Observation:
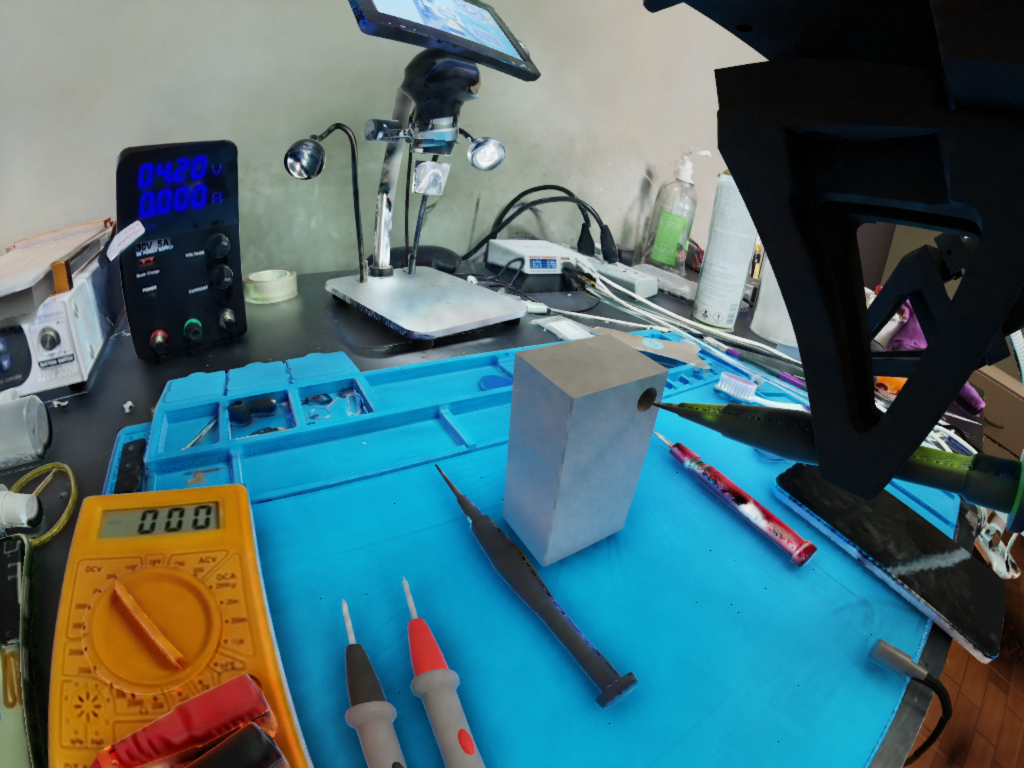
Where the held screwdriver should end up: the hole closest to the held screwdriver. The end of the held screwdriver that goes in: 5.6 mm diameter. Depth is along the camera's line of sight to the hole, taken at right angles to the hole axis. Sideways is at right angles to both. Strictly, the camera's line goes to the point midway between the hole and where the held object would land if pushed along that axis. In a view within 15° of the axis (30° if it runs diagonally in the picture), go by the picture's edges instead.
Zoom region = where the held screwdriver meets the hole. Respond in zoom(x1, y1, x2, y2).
zoom(600, 350, 740, 490)
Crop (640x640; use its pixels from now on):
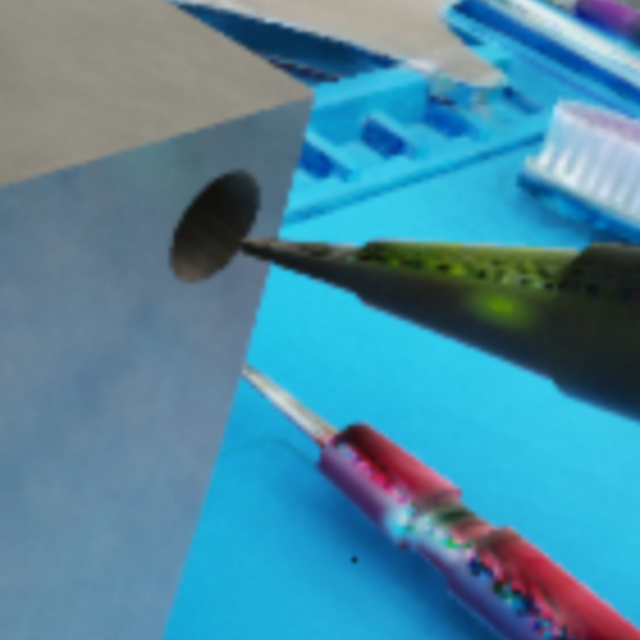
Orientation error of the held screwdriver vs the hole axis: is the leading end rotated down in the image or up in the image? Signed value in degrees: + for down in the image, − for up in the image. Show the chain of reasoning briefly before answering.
Leading end at (245, 244)
20 mm back along its center line: (481, 299)
If it were straight, that would be at (461, 398)
The difference has a component of 91.7 px up in the image
At about 16.0 px/mm, that's 91.7 / 16.0 = 5.7 mm
Its tail end leans asin(5.7 / 20) = 17° that way, so its leading end points down in the image
Answer: 17
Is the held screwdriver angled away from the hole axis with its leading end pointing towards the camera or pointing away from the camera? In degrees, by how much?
Away, 11°
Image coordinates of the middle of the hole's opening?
(215, 227)
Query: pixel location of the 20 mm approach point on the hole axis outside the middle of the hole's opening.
(427, 377)
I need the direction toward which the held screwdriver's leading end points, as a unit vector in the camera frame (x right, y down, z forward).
[-0.52, -0.14, 0.85]
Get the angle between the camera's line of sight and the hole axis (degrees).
58°
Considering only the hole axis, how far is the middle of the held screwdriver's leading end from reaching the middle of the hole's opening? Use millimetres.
3.1 mm
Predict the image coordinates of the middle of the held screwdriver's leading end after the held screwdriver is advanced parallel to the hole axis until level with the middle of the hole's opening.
(214, 223)
